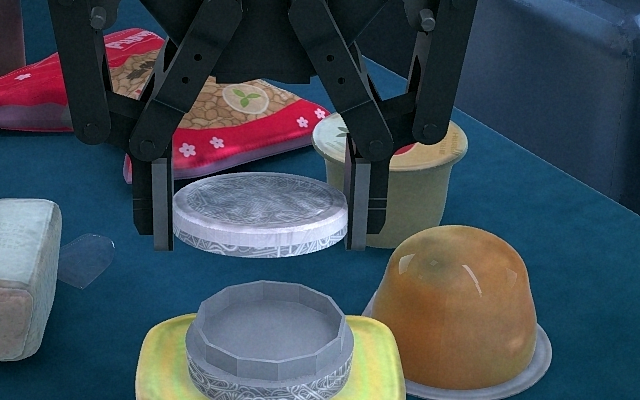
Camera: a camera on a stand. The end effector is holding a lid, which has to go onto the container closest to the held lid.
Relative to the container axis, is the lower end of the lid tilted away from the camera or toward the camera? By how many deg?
toward, 8 degrees

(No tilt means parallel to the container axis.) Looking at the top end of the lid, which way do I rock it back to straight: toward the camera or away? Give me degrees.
Toward the camera, 8°

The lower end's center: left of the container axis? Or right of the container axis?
left

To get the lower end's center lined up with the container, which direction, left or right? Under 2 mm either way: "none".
right

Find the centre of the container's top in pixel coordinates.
(270, 319)

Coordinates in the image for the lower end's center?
(260, 225)

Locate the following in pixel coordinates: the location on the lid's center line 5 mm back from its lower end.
(260, 211)

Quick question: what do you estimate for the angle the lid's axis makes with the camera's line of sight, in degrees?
69 degrees

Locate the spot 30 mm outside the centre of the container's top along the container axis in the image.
(271, 248)

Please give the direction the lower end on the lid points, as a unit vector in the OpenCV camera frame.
[-0.02, 0.94, 0.33]

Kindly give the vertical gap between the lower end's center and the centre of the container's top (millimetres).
39.5 mm

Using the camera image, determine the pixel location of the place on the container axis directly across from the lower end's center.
(271, 225)

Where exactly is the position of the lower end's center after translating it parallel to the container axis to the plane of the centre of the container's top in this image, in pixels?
(259, 319)
